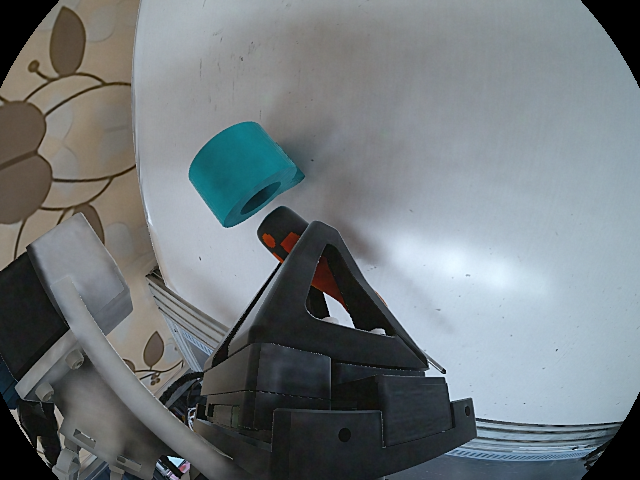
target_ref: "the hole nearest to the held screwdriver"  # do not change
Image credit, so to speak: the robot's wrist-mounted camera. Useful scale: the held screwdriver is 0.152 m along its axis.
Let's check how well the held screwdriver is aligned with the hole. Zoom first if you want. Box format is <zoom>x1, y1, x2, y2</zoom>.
<zoom>210, 160, 360, 310</zoom>
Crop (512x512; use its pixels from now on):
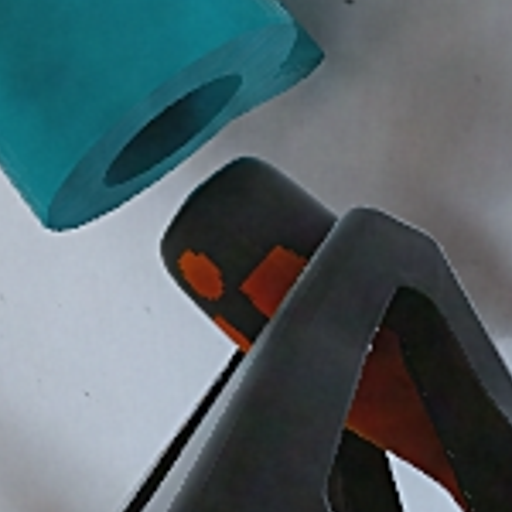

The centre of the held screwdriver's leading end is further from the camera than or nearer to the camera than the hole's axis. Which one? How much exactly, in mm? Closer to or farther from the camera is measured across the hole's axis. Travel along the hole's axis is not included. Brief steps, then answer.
Leading end at [194, 194], hole at [173, 130]
Gap along the axis ≈ 8.5 mm
Pushed straight in, it lands at [160, 151]
Its miss has a component of 7.7 px further from the camera
Scale that way ≈ 1.5 px/mm
Offset = 7.7 / 1.5 = 5.1 mm
=> further, 5.1 mm

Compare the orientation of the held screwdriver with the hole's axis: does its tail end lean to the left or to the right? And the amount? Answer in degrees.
right, 8 degrees

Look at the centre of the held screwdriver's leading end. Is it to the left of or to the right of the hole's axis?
left

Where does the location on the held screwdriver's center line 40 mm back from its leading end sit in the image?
[390, 372]

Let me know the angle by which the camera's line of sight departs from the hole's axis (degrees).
77 degrees

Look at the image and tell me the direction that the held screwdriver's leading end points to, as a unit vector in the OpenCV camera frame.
[-0.74, -0.67, -0.06]

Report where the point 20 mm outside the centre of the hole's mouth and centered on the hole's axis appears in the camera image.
[259, 235]

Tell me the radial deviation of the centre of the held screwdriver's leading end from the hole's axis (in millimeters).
6.2 mm
